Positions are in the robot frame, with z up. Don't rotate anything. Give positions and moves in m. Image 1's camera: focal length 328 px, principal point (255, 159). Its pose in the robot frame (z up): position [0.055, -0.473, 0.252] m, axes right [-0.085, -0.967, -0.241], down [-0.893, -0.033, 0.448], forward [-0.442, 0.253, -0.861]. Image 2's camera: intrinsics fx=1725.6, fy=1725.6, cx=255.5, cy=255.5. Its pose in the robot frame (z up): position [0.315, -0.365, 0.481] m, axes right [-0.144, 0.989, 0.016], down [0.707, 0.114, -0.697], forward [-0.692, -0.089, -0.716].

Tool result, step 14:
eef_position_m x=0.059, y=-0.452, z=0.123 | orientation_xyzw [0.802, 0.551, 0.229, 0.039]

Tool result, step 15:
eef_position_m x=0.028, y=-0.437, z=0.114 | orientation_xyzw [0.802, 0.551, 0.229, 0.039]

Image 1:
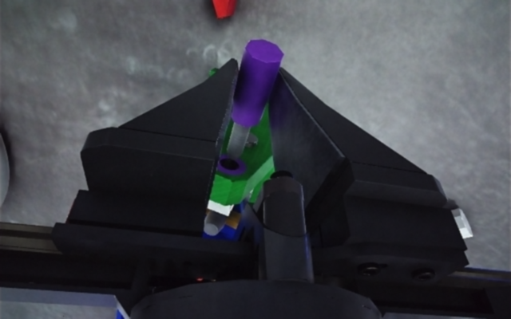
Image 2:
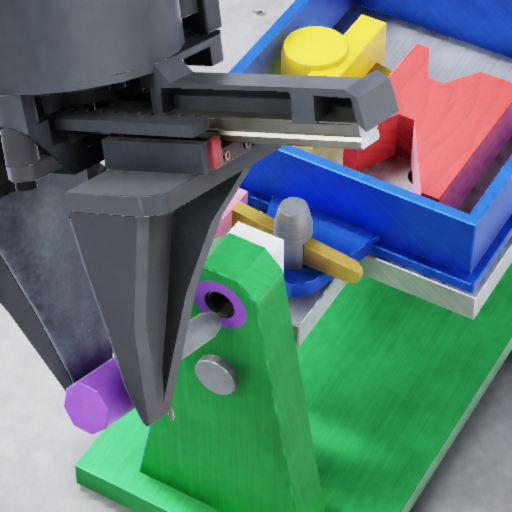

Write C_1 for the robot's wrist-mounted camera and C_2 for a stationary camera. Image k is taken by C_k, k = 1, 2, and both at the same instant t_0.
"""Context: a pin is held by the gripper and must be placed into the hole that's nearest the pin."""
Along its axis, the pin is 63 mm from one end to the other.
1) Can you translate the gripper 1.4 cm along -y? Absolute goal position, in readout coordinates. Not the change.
x=0.028, y=-0.451, z=0.114
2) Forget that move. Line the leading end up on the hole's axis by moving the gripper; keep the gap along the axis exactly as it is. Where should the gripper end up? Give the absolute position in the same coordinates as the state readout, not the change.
x=0.028, y=-0.437, z=0.118
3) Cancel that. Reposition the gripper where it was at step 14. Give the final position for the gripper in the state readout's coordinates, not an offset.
x=0.059, y=-0.452, z=0.123
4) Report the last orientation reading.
[0.802, 0.551, 0.229, 0.039]
